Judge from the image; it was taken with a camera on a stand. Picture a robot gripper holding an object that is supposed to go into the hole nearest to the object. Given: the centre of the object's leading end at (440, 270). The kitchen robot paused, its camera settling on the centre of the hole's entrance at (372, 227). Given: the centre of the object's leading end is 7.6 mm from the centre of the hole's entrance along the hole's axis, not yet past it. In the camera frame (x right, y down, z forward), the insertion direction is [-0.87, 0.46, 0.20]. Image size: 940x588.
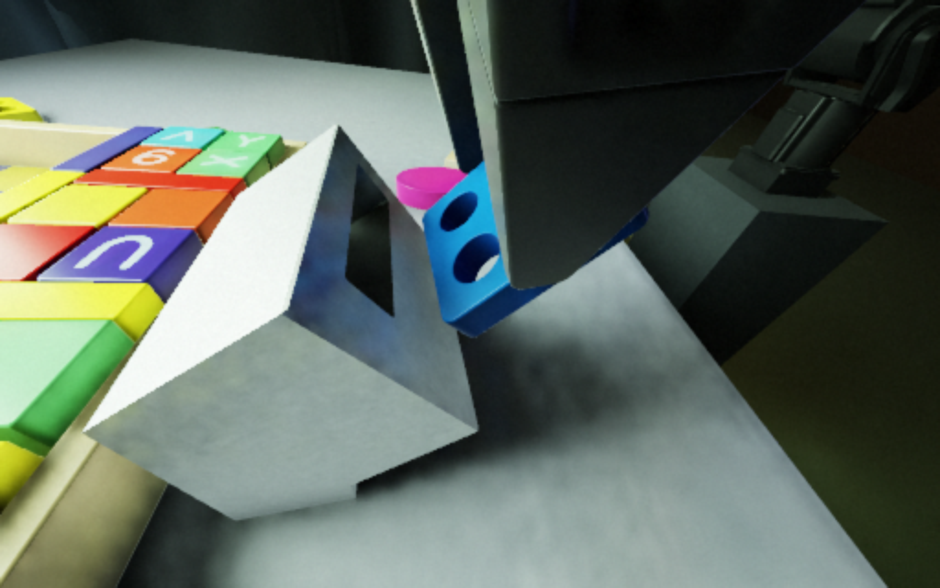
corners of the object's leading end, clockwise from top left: (420, 216), (439, 233), (467, 341), (442, 326)
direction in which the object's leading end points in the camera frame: [-0.77, 0.55, 0.32]
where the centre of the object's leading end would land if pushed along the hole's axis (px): (416, 283)

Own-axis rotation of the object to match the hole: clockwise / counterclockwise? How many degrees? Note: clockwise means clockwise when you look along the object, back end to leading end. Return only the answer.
1° clockwise

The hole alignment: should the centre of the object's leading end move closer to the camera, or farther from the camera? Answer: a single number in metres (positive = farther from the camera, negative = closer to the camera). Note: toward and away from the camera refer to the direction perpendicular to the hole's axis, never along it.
-0.0054

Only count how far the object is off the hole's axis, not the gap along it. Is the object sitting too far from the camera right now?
Yes

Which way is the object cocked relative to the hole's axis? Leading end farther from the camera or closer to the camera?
farther

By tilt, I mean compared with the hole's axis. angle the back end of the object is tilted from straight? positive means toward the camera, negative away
+5°
